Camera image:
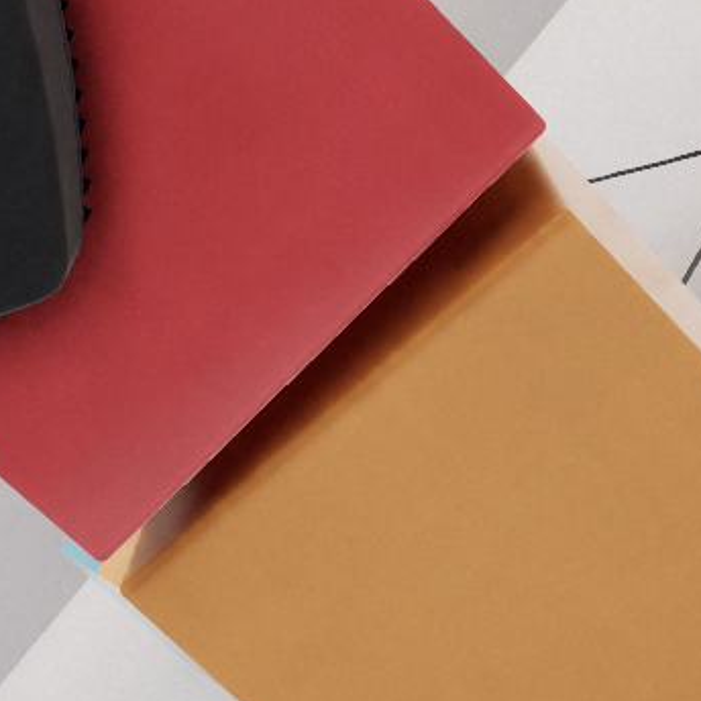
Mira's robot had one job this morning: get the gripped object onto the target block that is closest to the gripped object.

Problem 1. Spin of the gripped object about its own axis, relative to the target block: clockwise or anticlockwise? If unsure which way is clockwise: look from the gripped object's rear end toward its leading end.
anticlockwise
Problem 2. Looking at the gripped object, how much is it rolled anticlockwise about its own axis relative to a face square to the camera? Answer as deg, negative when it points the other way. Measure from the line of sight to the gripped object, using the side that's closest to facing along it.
-10
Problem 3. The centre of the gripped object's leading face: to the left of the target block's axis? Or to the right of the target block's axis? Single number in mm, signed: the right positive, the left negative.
-0.1
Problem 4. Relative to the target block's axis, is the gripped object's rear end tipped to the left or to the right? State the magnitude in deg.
1° left
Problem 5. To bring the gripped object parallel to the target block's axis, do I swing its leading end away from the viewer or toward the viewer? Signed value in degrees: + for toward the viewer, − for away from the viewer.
-1
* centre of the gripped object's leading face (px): (314, 267)
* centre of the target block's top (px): (340, 290)
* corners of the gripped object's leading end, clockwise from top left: (167, 354), (451, 75), (553, 127), (99, 571)
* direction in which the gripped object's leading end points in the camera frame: [0.70, 0.70, 0.14]
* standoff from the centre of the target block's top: 2.9 mm
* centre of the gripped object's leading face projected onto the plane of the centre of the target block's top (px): (339, 292)
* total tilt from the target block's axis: 1°
